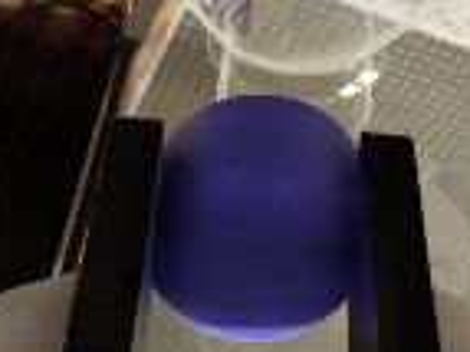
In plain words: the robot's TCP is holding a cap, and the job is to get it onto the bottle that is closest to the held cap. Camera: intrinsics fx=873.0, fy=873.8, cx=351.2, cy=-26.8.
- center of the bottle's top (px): [293, 107]
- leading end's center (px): [261, 176]
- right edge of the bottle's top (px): [371, 112]
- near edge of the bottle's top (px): [298, 52]
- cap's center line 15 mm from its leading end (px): [256, 247]
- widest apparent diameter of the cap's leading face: 203 px
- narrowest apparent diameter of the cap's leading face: 159 px
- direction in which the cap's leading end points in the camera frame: [-0.05, -0.45, 0.89]
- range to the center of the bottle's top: 14.5 cm
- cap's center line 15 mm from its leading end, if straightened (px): [253, 264]
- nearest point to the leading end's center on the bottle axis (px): [290, 169]
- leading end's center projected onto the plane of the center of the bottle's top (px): [267, 115]

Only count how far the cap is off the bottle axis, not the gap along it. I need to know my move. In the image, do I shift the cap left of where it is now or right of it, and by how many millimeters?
Right of it, 4 mm

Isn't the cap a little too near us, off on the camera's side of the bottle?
No

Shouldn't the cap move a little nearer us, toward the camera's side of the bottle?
Yes

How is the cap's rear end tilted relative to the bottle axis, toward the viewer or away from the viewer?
toward
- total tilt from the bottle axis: 14°
